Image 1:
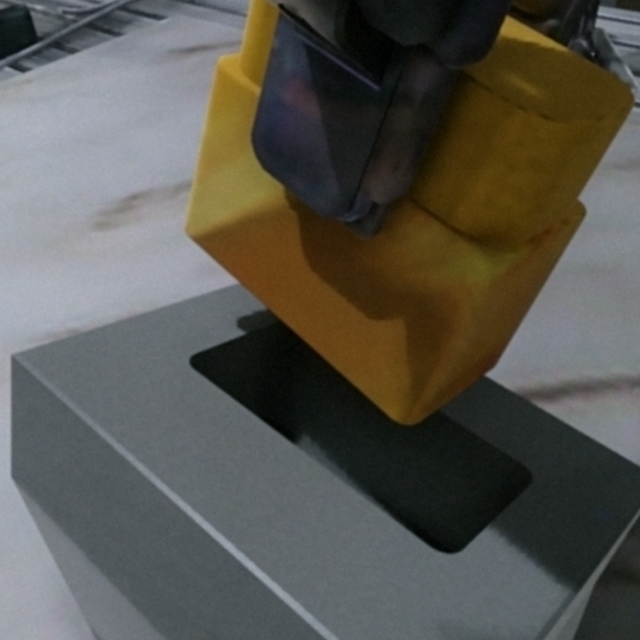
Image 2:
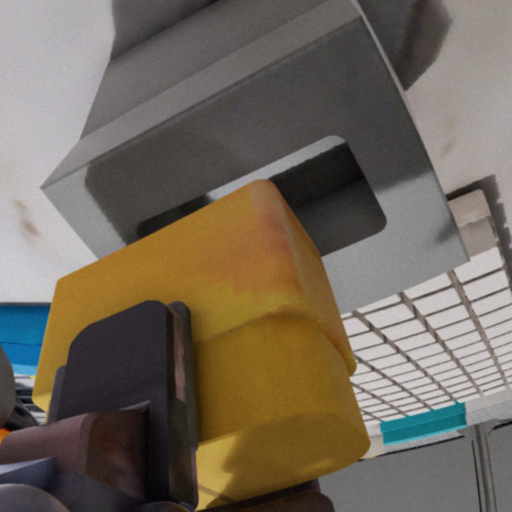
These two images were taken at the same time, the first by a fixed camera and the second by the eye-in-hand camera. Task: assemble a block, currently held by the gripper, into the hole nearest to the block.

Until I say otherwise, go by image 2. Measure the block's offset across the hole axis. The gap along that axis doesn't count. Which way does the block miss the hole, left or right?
left
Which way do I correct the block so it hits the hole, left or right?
right
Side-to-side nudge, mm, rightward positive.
16.8 mm
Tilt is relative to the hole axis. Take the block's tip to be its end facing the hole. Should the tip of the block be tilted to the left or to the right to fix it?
The tip should be tilted to the right.
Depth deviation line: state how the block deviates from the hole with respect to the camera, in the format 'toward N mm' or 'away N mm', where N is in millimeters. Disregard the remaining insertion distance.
away 5.0 mm
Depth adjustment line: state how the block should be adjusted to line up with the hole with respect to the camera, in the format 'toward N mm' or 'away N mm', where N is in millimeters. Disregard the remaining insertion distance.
toward 5.0 mm
